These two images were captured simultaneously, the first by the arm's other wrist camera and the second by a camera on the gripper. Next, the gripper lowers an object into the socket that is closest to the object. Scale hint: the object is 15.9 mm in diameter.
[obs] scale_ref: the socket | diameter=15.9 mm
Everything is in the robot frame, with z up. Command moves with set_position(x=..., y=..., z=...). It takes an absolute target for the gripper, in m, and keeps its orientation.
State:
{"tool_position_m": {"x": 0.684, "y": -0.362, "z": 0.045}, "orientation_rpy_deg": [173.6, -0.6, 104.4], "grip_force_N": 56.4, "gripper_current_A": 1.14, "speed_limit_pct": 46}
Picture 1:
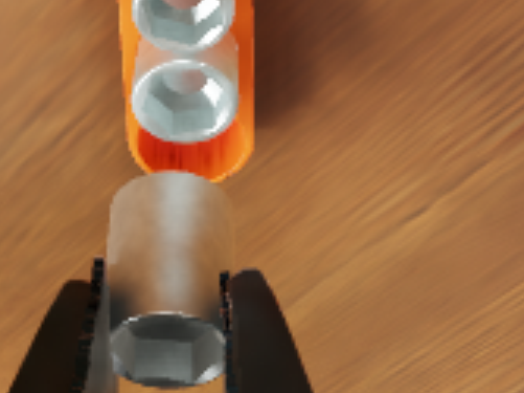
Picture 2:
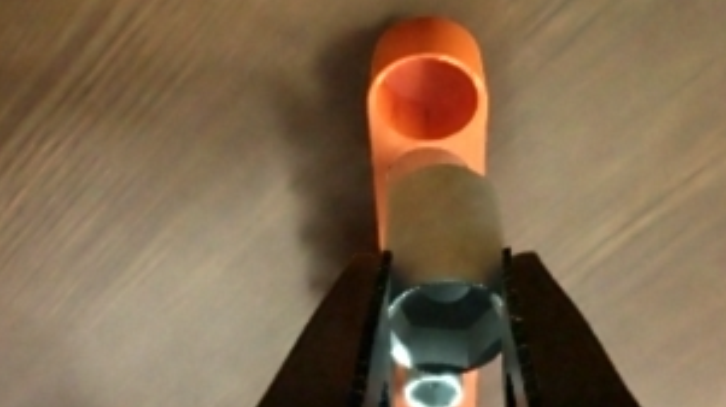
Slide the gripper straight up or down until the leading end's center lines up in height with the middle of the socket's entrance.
set_position(x=0.684, y=-0.362, z=0.027)
